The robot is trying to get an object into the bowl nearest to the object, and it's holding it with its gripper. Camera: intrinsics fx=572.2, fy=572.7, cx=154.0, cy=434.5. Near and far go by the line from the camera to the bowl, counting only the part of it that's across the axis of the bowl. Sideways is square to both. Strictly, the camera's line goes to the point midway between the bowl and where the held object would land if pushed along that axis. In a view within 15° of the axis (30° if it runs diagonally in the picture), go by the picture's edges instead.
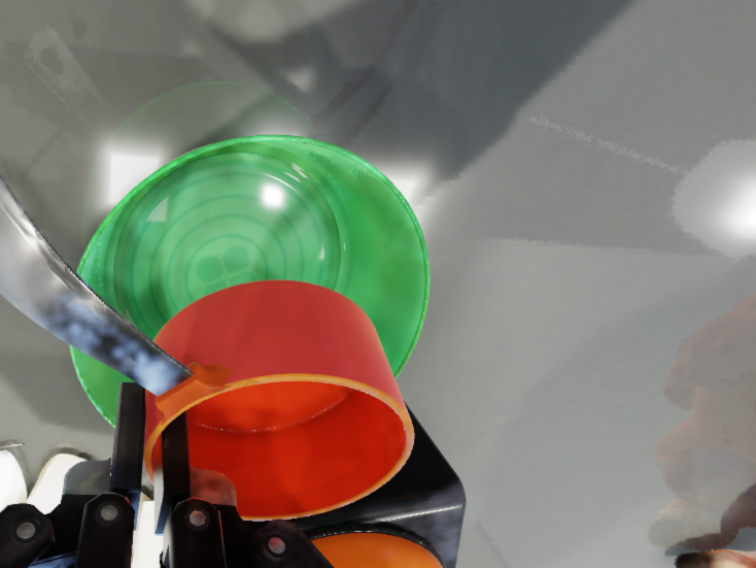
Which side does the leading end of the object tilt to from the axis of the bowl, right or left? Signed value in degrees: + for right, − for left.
8

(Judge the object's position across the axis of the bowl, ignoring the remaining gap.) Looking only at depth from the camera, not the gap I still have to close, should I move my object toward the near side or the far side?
Toward the near side.

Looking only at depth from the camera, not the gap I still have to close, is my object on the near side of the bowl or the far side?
It's on the far side.

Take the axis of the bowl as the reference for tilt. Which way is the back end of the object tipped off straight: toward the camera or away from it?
The back end is tipped away from the camera.

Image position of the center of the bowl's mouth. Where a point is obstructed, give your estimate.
(246, 333)

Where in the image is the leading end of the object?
(253, 361)

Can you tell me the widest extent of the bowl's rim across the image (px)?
365 px

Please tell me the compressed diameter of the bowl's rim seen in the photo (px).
308 px

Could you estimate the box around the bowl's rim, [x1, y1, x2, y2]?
[71, 141, 424, 464]

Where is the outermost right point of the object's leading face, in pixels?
(366, 331)

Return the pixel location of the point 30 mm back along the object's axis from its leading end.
(265, 442)

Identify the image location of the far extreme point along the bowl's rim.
(290, 453)

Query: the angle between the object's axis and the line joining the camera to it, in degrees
50°

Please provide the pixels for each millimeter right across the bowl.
3.1

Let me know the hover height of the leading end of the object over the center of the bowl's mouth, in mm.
15 mm

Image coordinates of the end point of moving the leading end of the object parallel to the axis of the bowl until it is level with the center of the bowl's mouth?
(244, 336)
